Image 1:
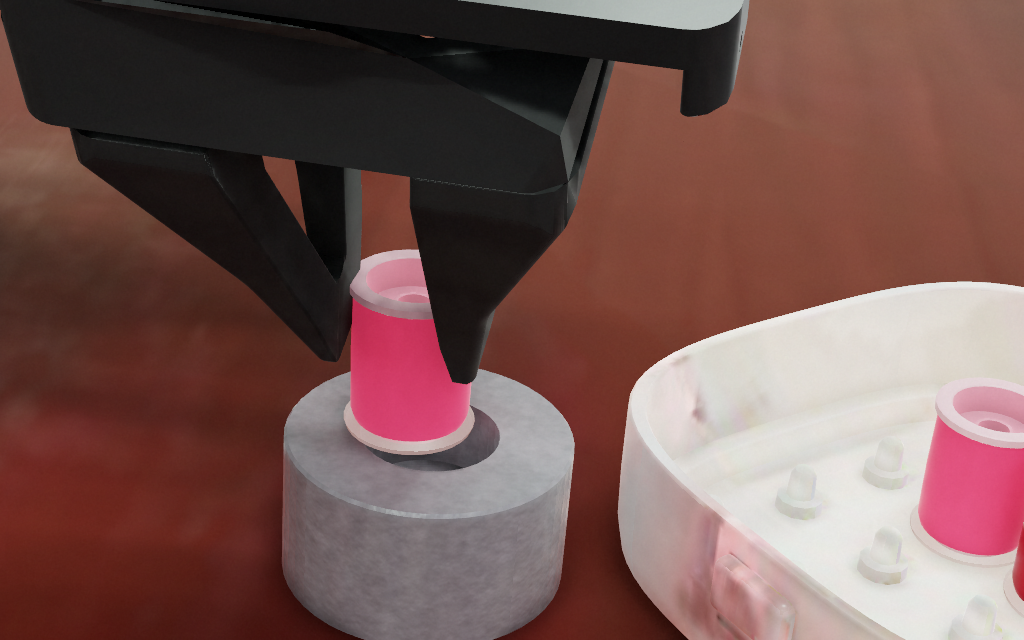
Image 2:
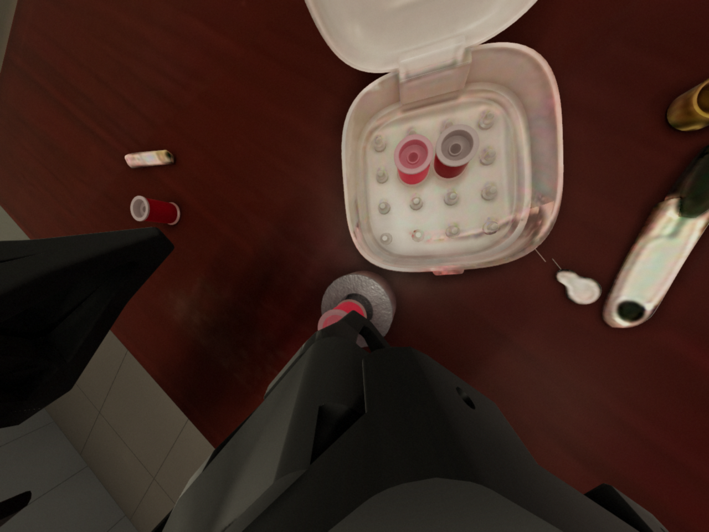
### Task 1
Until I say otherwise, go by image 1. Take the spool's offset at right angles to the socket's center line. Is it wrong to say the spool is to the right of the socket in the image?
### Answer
Yes
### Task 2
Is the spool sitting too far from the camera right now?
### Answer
Yes
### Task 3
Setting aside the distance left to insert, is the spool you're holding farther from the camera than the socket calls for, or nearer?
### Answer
Farther
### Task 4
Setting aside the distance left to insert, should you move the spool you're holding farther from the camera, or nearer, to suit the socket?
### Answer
Nearer
